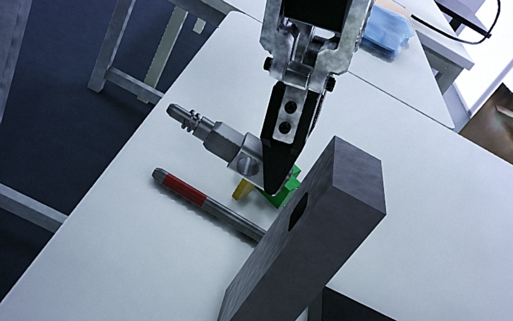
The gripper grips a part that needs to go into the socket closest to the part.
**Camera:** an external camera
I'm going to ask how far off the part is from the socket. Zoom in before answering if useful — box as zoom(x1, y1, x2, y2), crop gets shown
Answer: zoom(130, 50, 350, 270)
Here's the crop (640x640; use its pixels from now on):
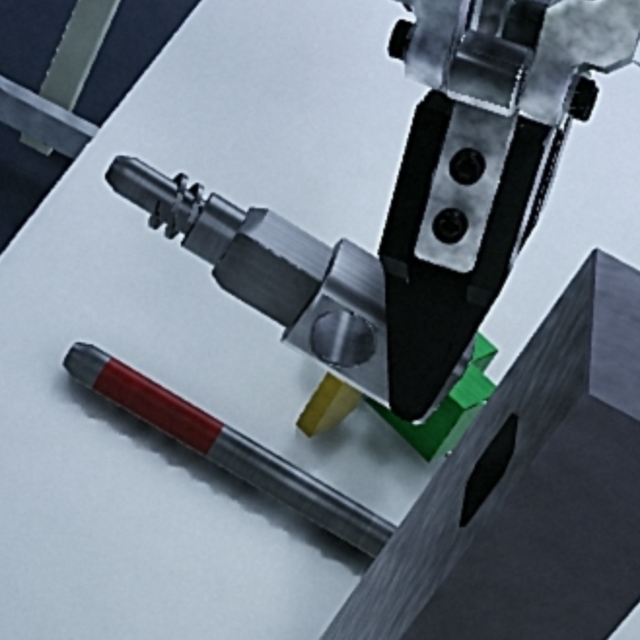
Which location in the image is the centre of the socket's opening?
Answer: (489, 468)
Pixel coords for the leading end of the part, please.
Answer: (449, 373)
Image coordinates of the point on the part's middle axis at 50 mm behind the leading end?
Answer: (208, 225)
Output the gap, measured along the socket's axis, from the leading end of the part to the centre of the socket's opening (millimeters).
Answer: 12.5 mm
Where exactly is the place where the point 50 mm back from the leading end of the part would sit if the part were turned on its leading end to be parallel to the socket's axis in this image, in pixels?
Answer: (199, 240)
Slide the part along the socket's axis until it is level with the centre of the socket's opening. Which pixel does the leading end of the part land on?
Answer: (509, 406)
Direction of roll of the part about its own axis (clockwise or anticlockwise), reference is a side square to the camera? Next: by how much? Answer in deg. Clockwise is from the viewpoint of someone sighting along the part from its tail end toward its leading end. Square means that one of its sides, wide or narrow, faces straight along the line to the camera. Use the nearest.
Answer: Clockwise, 31°
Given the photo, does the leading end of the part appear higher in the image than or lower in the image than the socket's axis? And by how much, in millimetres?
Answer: Higher, 11.4 mm
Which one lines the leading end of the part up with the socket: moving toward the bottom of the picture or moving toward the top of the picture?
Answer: Down
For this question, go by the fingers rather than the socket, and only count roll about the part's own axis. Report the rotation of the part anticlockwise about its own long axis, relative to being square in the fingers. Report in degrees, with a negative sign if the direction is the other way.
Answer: -1
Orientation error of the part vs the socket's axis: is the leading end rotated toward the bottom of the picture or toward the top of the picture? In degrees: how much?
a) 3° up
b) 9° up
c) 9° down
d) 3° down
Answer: d
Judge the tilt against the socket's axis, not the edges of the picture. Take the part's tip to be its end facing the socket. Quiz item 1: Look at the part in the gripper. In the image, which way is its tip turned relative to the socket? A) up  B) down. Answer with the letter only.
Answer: B
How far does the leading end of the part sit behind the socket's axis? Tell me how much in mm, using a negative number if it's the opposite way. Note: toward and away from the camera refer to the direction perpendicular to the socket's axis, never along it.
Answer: 8.5
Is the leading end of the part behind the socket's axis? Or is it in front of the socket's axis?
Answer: Behind
